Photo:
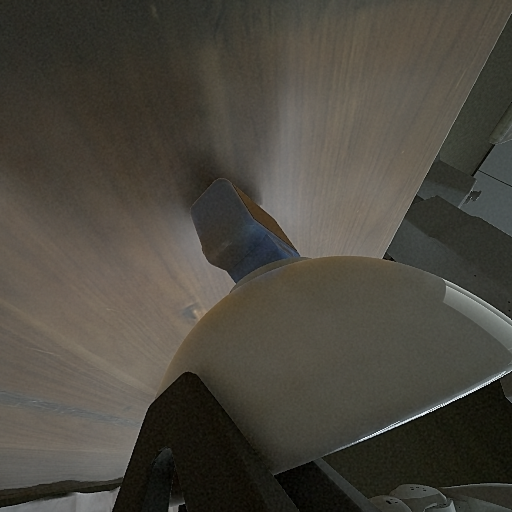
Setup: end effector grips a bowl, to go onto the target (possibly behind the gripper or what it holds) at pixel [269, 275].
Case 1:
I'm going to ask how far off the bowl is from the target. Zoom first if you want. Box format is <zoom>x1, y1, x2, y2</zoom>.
<zoom>110, 150, 400, 440</zoom>
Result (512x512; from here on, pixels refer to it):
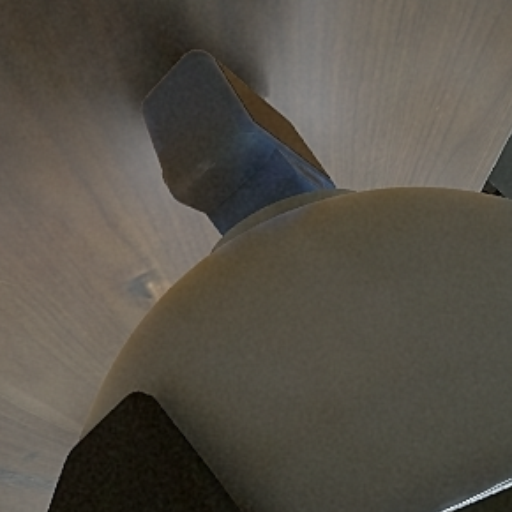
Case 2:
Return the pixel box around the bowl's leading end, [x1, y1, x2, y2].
[206, 188, 373, 286]
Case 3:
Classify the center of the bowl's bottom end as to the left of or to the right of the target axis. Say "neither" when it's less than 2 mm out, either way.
neither
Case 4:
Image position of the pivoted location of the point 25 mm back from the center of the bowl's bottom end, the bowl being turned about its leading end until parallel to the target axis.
[331, 311]
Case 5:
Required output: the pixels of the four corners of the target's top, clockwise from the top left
[227, 241], [297, 179], [331, 201], [267, 255]
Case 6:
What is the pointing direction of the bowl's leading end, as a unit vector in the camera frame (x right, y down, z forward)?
[-0.31, -0.77, 0.55]
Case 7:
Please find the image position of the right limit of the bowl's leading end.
[373, 207]
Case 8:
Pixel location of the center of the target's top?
[281, 220]
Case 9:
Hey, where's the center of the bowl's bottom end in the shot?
[292, 243]
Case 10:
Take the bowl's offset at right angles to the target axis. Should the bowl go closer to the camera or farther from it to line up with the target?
Closer
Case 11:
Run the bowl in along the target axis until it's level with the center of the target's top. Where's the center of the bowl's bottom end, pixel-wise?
[281, 224]
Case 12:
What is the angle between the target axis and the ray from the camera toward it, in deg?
58
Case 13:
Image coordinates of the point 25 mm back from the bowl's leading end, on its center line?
[323, 318]
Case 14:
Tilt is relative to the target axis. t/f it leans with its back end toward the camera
false
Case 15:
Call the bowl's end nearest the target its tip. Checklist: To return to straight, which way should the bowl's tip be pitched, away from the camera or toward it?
The tip should be pitched 4° away from the camera.
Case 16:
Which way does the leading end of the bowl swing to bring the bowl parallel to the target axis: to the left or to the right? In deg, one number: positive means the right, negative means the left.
-7
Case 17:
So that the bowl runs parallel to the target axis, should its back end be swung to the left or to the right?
Right
